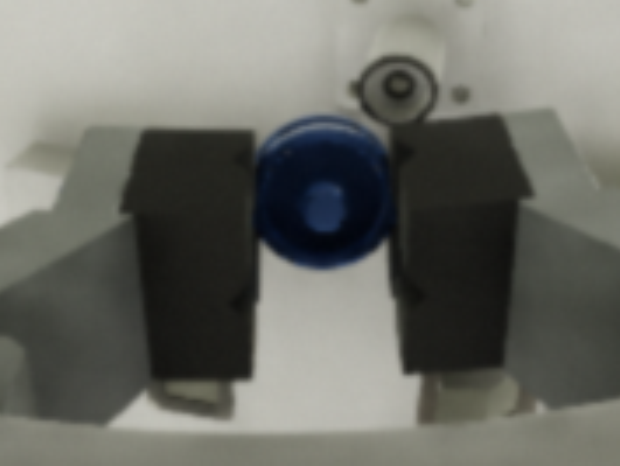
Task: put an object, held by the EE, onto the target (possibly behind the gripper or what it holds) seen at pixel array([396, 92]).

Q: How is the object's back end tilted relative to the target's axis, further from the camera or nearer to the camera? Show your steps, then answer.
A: If it were straight, the object would be seen about 29° from end-on
It's seen about 7° from end-on
Its back end leans 29 - 7 = 22° nearer to the camera, so its leading end points further from the camera
So: nearer
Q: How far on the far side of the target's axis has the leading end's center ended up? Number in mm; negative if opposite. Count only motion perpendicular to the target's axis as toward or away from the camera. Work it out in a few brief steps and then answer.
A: Leading end at [321, 180], target at [396, 92]
Gap along the axis ≈ 4.6 mm
Pushed straight on, it lands at [329, 162]
Its miss has a component of 85.6 px further from the camera
Scale that way ≈ 8.35 px/mm
Offset = 85.6 / 8.35 = 10.3 mm
So: +10.3
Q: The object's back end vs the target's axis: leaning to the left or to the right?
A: right
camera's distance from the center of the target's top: 10.5 cm
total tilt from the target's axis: 23°
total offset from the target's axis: 11.1 mm
